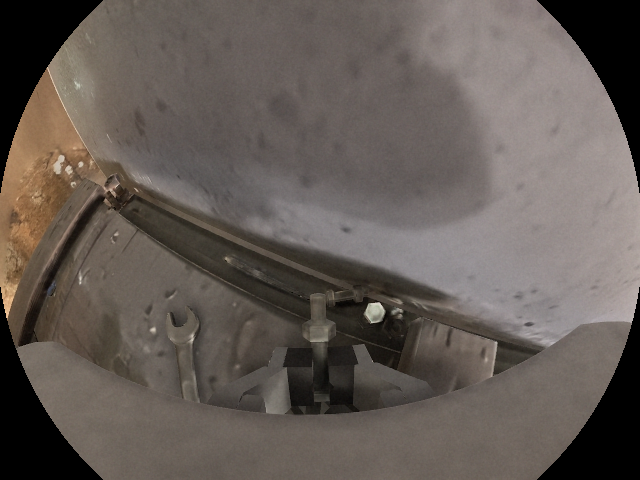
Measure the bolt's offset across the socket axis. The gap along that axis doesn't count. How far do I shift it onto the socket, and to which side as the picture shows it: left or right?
2.8 mm to the left
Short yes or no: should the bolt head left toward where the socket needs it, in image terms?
Yes
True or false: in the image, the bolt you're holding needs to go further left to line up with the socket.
True
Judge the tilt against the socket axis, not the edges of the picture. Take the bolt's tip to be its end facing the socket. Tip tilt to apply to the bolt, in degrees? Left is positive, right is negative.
+6°
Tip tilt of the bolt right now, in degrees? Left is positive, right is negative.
-6°
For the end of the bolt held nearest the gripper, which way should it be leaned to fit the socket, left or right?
right
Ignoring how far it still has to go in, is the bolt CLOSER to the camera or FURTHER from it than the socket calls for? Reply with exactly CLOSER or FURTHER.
FURTHER
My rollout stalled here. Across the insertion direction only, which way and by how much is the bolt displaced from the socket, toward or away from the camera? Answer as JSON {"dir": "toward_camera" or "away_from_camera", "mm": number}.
{"dir": "away_from_camera", "mm": 3.4}
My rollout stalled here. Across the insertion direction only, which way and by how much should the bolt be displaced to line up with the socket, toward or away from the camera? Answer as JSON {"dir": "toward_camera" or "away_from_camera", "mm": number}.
{"dir": "toward_camera", "mm": 3.4}
